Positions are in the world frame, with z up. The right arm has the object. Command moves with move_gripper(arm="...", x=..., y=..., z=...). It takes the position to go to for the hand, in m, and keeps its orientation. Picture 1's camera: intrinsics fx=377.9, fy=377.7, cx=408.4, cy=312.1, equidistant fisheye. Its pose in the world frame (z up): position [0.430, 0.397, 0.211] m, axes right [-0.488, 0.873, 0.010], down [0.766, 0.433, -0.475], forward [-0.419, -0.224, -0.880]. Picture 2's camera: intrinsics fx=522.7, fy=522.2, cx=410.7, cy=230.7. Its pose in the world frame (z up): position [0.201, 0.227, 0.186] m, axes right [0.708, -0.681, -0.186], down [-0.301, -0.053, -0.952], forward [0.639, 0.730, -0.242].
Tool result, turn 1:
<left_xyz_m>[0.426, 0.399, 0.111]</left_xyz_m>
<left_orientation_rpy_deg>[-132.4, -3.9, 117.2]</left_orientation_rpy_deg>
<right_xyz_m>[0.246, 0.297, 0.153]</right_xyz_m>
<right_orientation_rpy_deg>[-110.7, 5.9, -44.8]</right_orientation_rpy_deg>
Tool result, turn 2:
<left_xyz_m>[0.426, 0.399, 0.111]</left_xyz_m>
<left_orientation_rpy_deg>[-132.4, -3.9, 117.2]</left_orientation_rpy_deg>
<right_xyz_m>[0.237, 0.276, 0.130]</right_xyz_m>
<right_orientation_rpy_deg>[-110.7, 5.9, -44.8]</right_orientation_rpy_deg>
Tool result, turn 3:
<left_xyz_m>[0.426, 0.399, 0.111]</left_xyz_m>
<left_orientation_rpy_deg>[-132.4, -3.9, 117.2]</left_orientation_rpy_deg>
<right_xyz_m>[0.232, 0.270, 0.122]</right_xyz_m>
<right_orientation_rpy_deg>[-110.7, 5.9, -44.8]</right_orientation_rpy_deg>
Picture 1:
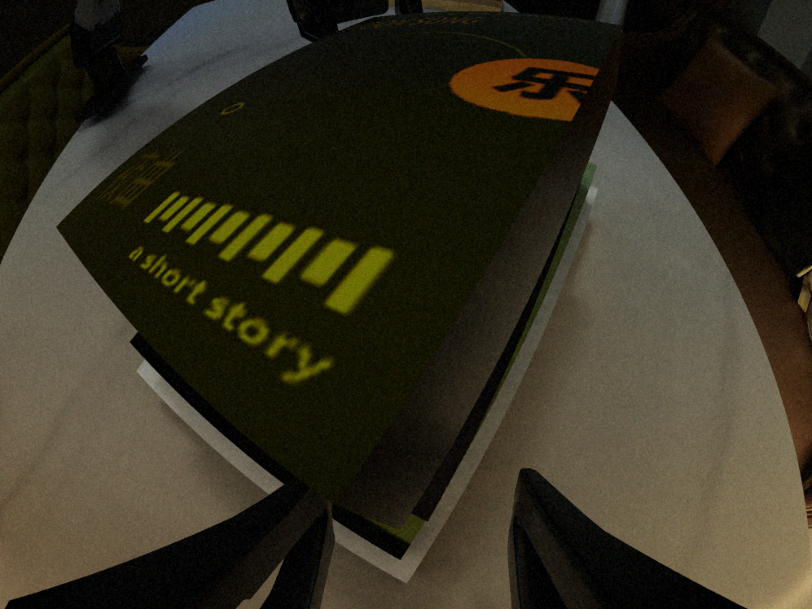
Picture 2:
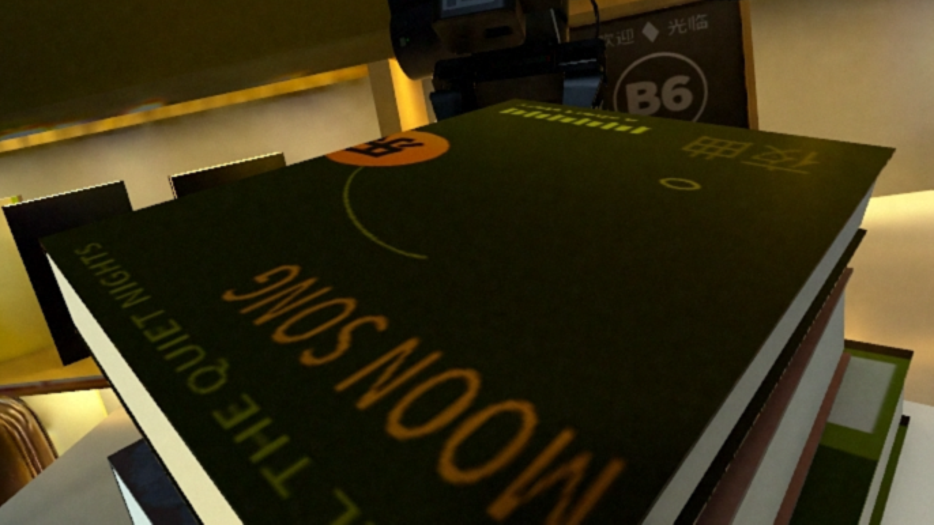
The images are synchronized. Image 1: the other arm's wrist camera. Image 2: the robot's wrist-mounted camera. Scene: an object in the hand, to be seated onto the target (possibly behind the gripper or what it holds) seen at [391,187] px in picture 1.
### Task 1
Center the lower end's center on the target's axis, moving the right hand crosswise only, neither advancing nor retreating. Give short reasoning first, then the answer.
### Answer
Now at [0.232, 0.270, 0.122]
Move by [-0.001, 0.002, 0.000]
x: 0.232 - 0.001 = 0.231
y: 0.270 + 0.002 = 0.272
z: 0.122 + 0.000 = 0.122
Final answer: move_gripper(arm="right", x=0.231, y=0.272, z=0.122)
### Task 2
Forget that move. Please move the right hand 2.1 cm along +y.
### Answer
move_gripper(arm="right", x=0.232, y=0.291, z=0.122)
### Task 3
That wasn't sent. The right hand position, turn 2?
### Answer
[0.237, 0.276, 0.130]
